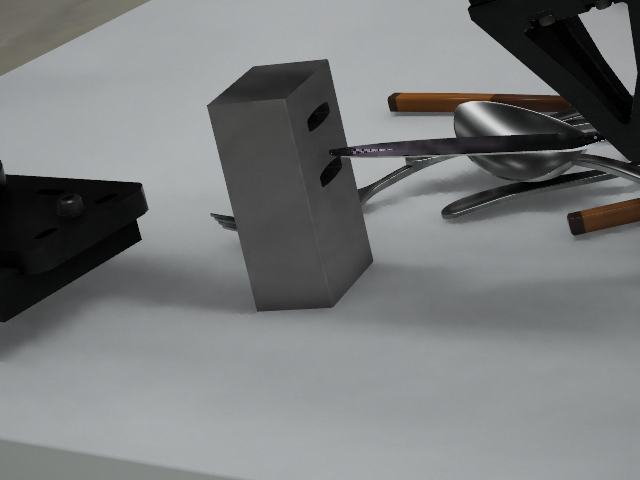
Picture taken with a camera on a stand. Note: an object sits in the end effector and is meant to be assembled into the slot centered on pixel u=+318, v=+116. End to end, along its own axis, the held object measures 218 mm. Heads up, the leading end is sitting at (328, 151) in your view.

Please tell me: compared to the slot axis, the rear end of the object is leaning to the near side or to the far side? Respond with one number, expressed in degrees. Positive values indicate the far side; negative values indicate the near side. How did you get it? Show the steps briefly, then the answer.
If it were straight, the object would be seen about 65° from end-on
It's seen about 68° from end-on
Its rear end leans 68 - 65 = 3° to the far side, so its leading end points to the near side
Answer: 3
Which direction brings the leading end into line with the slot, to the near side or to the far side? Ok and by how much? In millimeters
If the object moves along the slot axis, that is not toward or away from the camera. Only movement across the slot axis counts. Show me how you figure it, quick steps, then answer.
Leading end at (328, 151), slot at (318, 116)
Gap along the axis ≈ 5.6 mm
Pushed straight in, it lands at (314, 153)
Its miss has a component of 6.8 px to the near side
Scale that way ≈ 1.12 px/mm
Offset = 6.8 / 1.12 = 6.1 mm
Answer: far side, 6.1 mm
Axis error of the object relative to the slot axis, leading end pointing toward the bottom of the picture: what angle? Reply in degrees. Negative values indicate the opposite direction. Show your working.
Leading end at (328, 151)
50 mm back along its center line: (455, 147)
If it were straight, that would be at (452, 141)
The difference has a component of 5.6 px toward the bottom of the picture
At about 2.74 px/mm, that's 5.6 / 2.74 = 2.0 mm
Its rear end leans asin(2.0 / 50) = 2° that way, so its leading end points toward the top of the picture
Answer: -2
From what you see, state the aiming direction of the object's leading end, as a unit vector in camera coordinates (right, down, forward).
[-0.92, 0.02, 0.38]
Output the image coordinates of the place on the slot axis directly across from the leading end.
(332, 115)
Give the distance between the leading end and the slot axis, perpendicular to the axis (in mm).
14.8 mm
